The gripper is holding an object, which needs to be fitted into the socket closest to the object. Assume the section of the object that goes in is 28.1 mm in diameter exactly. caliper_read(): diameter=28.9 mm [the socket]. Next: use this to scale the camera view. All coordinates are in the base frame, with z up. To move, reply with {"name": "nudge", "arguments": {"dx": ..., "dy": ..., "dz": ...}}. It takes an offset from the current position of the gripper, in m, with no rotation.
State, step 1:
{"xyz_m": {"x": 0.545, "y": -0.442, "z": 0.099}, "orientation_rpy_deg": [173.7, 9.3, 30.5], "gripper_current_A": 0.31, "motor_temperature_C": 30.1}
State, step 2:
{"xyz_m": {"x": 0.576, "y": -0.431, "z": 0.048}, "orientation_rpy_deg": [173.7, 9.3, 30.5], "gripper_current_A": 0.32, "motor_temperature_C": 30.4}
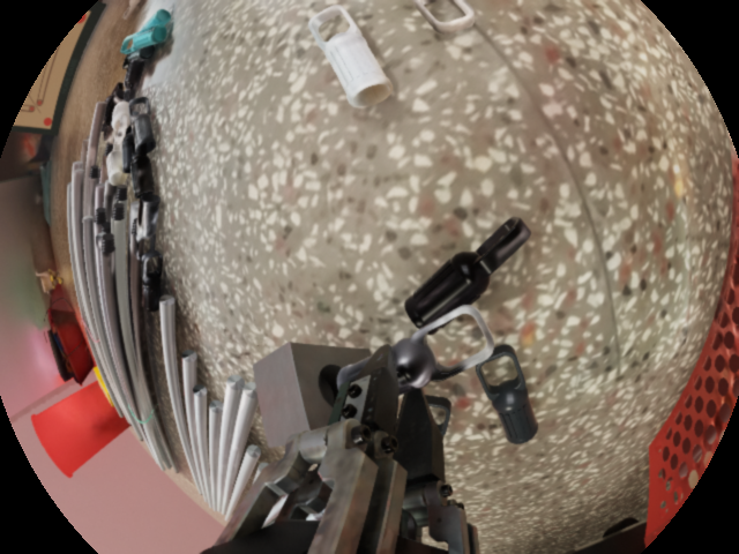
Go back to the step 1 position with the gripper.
{"name": "nudge", "arguments": {"dx": -0.031, "dy": -0.011, "dz": 0.051}}
